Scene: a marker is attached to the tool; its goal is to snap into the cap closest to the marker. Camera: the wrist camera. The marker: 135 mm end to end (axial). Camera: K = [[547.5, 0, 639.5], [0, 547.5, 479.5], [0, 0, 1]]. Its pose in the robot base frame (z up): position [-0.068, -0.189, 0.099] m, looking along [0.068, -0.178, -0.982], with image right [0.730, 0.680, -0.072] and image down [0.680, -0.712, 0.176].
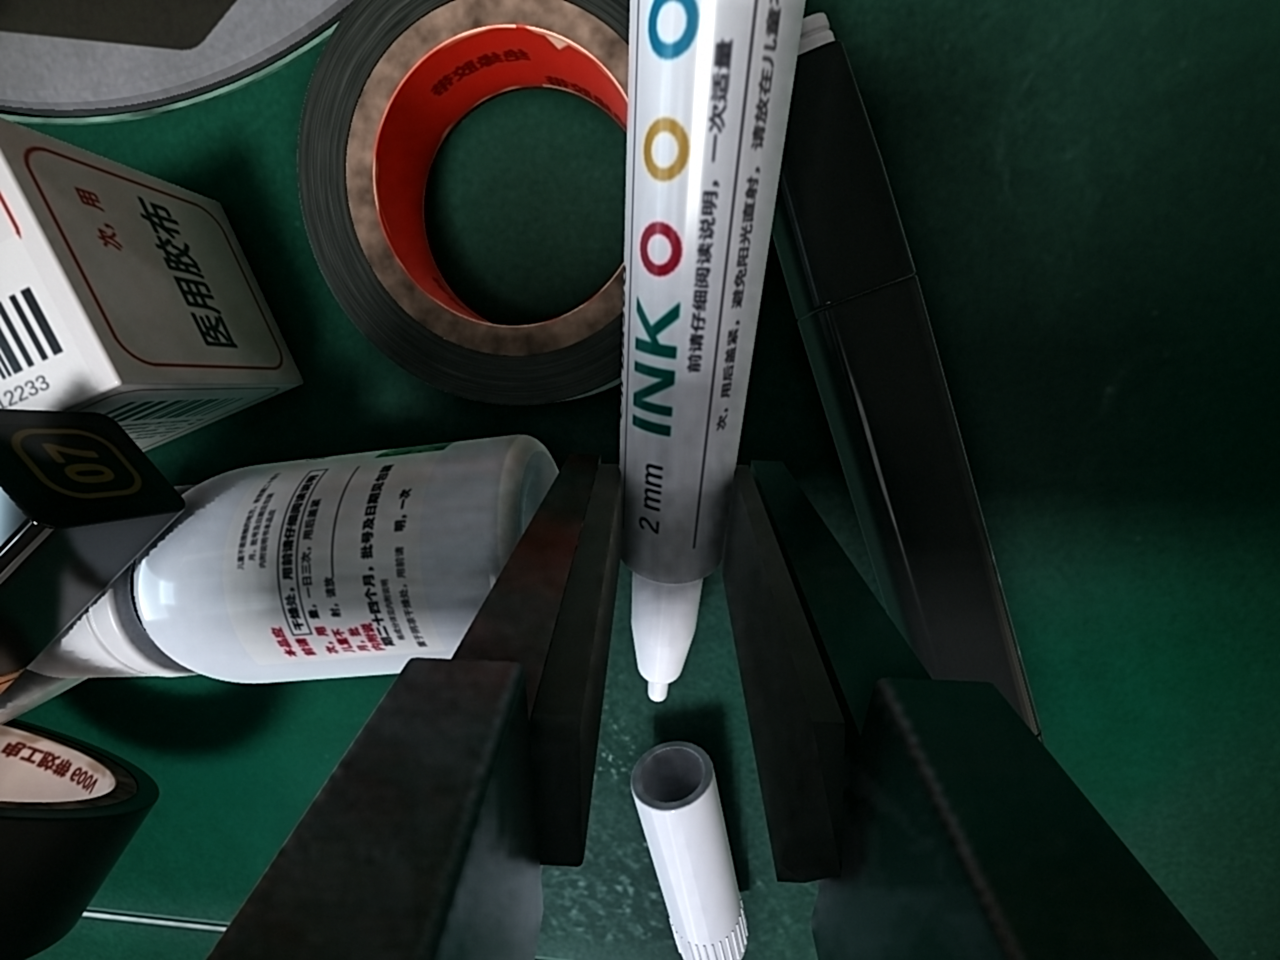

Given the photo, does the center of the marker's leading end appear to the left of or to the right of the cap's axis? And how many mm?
Right, 0.8 mm
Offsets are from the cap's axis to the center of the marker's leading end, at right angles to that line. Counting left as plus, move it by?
0.8 mm
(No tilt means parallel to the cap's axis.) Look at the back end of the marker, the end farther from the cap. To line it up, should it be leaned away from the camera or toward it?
Away
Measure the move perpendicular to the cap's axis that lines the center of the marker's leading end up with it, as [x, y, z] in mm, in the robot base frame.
[0.3, -0.4, 3.1]
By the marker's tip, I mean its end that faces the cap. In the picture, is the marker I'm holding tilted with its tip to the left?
Yes
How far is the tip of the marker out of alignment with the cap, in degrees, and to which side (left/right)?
12.0 degrees, left
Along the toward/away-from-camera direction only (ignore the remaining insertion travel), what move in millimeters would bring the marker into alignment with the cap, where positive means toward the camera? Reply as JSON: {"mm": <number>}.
{"mm": 3.1}
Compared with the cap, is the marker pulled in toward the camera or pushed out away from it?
Pushed out
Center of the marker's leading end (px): (657, 697)
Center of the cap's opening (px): (671, 773)
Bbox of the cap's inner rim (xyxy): [640, 748, 703, 801]
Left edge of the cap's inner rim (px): (640, 782)
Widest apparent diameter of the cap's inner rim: 64 px
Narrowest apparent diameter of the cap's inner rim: 52 px
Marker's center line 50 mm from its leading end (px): (679, 438)
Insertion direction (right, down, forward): [0.21, 0.93, 0.30]
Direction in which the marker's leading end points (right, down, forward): [-0.04, 0.85, 0.52]
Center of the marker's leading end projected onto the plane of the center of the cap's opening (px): (672, 758)
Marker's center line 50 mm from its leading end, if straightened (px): (587, 418)
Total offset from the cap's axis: 3.1 mm
